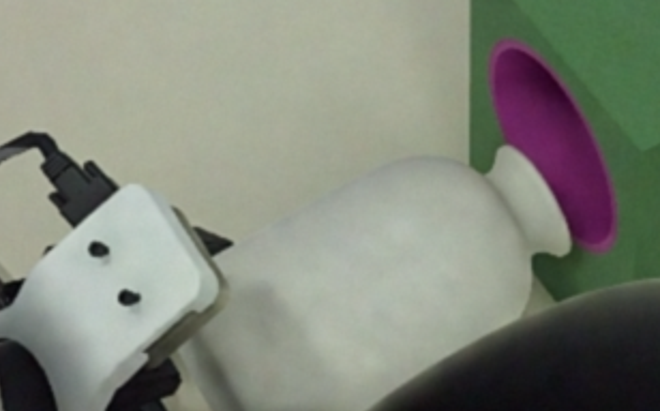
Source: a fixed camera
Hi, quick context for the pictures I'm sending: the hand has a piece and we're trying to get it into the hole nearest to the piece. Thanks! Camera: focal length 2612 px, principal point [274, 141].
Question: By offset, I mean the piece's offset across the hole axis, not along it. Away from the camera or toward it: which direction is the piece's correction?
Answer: Toward the camera.

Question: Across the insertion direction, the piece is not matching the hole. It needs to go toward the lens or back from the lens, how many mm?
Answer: Toward the lens, 24.8 mm.

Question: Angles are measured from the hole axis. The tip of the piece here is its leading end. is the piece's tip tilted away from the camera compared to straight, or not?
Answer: no

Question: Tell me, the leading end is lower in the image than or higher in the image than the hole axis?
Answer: Lower
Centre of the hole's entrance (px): [551, 146]
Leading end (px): [536, 199]
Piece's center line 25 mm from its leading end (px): [478, 231]
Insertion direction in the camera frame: [0.87, -0.41, 0.26]
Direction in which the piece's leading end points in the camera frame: [0.86, -0.47, 0.19]
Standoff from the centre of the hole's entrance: 5.0 mm
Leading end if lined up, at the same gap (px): [539, 152]
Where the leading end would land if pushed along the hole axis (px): [547, 193]
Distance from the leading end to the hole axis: 28.8 mm
